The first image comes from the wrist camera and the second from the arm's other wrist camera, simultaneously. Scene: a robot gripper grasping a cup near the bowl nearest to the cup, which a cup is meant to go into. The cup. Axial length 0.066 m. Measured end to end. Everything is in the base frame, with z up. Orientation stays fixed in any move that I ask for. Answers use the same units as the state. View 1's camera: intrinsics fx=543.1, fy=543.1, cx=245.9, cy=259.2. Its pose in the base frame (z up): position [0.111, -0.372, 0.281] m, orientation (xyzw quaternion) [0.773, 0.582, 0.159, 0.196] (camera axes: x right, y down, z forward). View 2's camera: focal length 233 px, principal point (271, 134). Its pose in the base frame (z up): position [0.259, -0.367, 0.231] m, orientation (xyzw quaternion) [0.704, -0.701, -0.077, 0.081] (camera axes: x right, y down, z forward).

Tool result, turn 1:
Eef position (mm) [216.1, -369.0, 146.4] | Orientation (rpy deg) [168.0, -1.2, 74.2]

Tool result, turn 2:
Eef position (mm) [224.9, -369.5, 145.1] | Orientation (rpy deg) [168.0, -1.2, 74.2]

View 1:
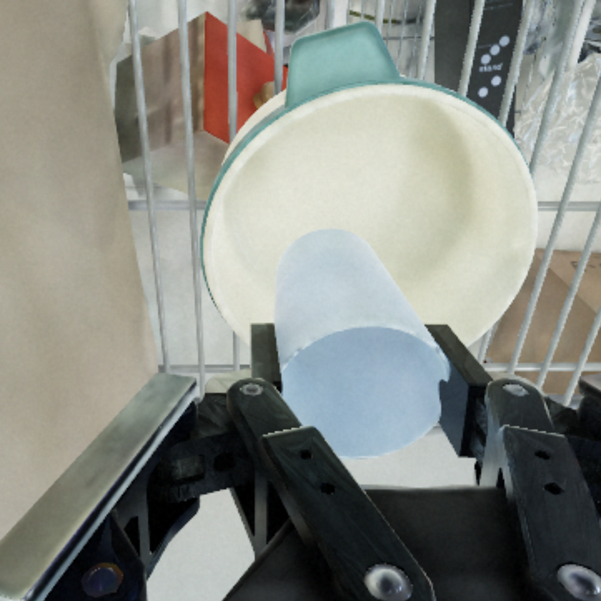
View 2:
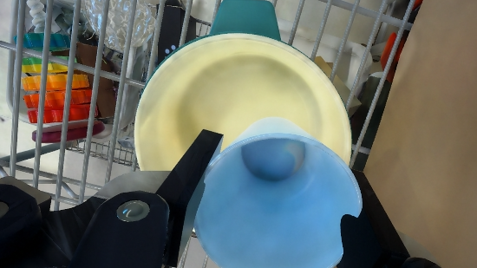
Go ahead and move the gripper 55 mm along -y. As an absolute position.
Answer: [224.9, -424.5, 145.1]
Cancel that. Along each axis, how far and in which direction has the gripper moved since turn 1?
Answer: [8.8, -0.5, -1.3]
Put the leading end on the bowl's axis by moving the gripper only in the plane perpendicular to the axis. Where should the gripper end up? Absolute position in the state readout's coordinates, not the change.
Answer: [224.5, -352.3, 145.1]
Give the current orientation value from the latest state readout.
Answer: [168.0, -1.2, 74.2]
